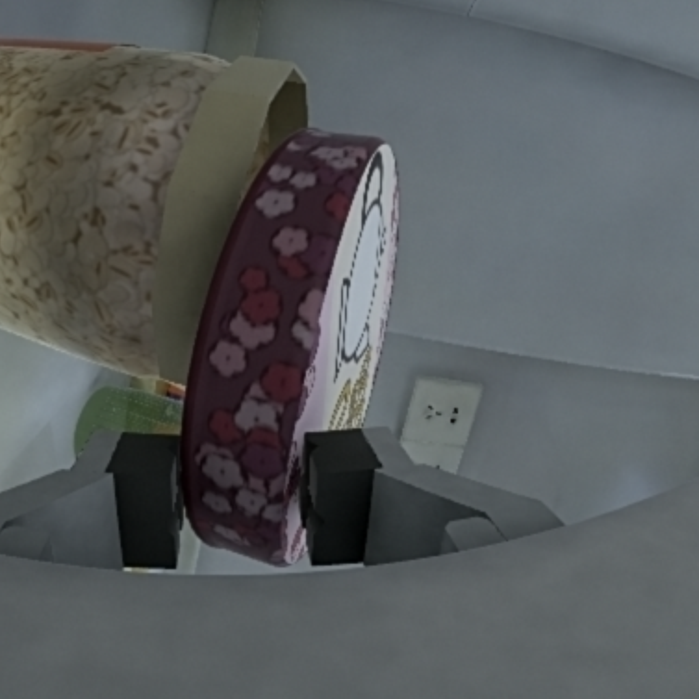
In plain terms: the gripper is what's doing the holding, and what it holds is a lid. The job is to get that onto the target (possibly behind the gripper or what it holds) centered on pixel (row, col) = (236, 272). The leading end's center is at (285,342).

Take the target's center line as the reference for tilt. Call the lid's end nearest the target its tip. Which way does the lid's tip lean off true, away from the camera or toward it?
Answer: Away

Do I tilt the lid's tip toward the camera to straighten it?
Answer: Yes.

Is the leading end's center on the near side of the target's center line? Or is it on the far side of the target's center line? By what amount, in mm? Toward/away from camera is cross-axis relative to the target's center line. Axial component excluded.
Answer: Unclear from this view: probably between 19.0 mm to the near side and 7.0 mm to the near side. A closer look or another angle would help.

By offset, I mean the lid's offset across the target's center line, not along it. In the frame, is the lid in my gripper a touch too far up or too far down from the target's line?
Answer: down

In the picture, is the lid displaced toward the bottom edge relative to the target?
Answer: Yes

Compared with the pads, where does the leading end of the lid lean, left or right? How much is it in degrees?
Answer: left, 64°

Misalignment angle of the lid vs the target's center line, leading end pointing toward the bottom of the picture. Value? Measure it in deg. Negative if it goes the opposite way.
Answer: 1

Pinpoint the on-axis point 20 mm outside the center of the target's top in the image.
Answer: (344,251)

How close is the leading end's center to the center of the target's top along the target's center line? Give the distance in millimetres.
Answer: 11.3 mm

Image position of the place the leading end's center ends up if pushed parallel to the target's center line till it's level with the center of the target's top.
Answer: (241,332)
